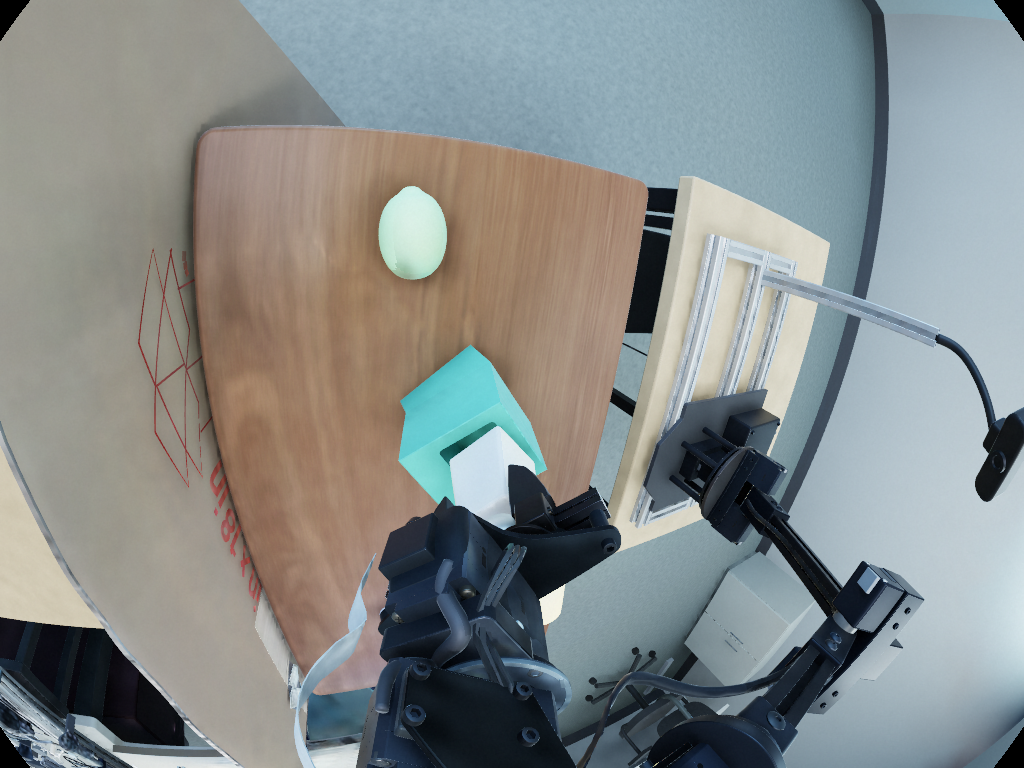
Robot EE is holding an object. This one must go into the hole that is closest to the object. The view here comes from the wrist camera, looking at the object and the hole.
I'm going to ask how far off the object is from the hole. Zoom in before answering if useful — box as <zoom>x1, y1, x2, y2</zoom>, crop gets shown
<zoom>410, 380, 610, 580</zoom>
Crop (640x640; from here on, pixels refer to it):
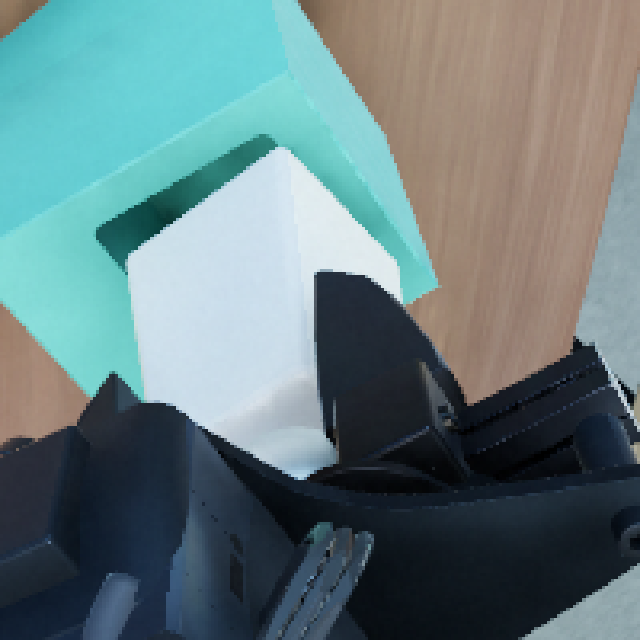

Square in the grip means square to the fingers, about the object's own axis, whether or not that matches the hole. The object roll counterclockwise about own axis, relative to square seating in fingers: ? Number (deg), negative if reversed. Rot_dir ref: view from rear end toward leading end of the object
9.1

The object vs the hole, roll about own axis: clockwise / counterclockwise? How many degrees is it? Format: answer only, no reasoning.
7.8 degrees counterclockwise

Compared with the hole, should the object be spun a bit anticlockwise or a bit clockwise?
clockwise

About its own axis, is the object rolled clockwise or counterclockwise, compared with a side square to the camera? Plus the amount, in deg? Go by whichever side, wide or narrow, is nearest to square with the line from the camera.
33.9 degrees counterclockwise

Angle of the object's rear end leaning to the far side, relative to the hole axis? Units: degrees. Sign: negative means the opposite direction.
-0.9

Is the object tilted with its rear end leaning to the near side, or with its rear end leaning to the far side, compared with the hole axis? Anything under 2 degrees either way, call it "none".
none

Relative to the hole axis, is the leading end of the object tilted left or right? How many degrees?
2.2 degrees right

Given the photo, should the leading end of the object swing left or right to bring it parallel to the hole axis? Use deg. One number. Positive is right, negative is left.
-2.2
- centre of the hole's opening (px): (229, 249)
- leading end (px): (263, 261)
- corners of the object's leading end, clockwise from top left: (121, 256), (281, 139), (401, 265), (246, 370)
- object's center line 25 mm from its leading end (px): (273, 347)
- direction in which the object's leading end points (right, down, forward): [-0.10, -0.41, 0.91]
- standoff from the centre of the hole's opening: 6 mm
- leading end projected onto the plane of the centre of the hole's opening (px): (259, 242)
